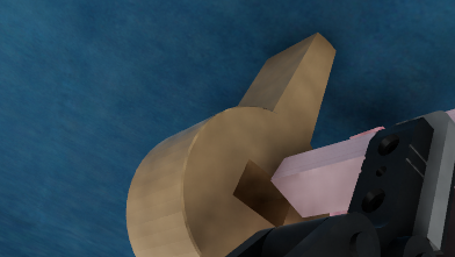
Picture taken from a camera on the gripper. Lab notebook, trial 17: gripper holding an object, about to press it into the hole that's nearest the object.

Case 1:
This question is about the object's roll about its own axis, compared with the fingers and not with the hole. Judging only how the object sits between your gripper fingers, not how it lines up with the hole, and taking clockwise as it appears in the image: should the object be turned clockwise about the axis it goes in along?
No
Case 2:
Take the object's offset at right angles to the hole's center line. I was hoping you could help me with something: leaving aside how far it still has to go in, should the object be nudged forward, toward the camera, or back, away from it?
forward
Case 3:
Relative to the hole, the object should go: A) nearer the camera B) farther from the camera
A
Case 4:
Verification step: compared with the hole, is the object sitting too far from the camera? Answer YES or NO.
YES
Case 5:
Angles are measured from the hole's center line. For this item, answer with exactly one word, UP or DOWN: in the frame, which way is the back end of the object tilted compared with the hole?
DOWN
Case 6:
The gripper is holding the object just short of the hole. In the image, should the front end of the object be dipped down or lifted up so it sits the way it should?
down
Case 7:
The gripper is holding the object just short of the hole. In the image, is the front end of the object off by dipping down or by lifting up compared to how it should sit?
up
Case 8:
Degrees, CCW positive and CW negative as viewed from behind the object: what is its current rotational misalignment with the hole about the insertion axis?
-10°
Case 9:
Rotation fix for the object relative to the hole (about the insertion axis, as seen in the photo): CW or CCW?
CCW
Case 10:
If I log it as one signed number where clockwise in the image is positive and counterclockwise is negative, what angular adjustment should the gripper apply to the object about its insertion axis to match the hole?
-10°
